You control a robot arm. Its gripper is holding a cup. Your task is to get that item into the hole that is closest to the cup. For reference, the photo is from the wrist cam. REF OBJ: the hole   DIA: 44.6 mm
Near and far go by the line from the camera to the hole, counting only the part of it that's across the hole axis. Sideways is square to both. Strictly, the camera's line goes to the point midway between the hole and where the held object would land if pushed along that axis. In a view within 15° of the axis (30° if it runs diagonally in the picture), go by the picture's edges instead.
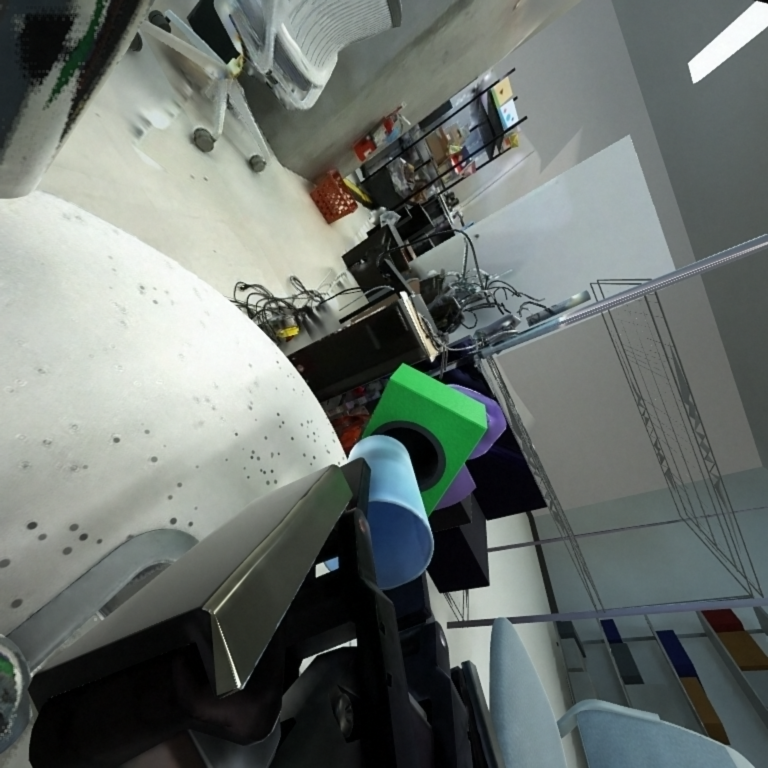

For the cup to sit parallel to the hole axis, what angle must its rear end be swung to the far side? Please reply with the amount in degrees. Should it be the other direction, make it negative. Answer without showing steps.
5
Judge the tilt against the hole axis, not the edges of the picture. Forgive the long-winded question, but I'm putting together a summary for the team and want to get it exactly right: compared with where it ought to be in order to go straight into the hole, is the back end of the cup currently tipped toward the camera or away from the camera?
Toward
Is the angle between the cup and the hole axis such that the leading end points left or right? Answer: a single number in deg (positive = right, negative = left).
-14
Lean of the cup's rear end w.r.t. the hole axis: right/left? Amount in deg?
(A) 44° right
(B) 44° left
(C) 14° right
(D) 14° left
C
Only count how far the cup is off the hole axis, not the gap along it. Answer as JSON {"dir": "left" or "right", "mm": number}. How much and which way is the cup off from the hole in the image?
{"dir": "left", "mm": 13.4}
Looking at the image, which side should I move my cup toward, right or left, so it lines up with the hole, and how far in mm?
Right, 13.4 mm
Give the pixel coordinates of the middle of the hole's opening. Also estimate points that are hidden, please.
x=404, y=458
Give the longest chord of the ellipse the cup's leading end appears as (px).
61 px
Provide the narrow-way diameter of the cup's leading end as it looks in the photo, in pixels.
54 px
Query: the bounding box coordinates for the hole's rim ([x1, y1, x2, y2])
[372, 427, 438, 487]
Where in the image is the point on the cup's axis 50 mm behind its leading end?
x=377, y=520
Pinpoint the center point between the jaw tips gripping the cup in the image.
x=378, y=506
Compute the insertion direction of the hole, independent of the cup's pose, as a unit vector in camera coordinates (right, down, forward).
[0.26, -0.30, 0.92]
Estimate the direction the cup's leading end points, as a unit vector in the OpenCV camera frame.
[0.01, -0.30, 0.95]
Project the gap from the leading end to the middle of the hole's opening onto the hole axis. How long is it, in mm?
15.0 mm
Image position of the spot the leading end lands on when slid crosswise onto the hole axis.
x=399, y=470
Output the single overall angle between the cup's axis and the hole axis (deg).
15°
